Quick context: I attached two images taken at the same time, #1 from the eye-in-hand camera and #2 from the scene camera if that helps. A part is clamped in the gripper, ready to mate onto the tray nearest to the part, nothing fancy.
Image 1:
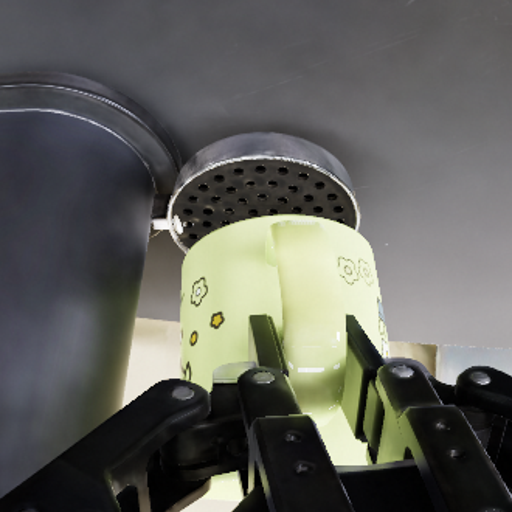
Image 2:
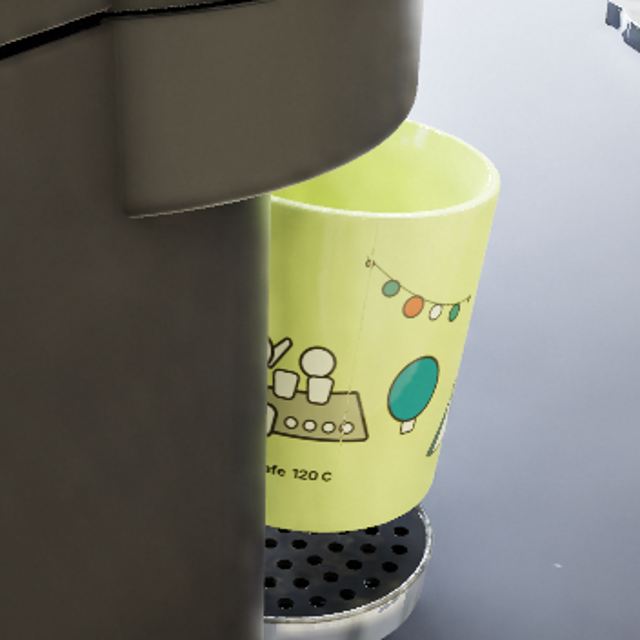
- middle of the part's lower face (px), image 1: [277, 267]
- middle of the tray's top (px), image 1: [255, 225]
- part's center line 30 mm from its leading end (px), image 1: [282, 330]
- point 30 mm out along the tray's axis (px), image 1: [253, 280]
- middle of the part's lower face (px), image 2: [295, 450]
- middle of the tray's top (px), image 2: [278, 531]
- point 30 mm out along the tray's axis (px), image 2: [280, 449]
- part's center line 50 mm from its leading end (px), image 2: [318, 303]
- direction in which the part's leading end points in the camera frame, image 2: [-0.10, 0.88, 0.46]
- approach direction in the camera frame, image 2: [0.01, 0.88, 0.48]
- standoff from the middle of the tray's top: 23.4 mm
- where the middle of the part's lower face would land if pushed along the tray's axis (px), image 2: [293, 513]
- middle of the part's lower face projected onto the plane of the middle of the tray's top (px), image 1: [277, 224]
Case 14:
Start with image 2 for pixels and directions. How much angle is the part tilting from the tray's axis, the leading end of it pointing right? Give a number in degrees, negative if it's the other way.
-6
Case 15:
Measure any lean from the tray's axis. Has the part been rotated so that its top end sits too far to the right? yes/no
yes
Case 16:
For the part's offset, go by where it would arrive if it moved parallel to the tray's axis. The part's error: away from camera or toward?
Away from the camera.
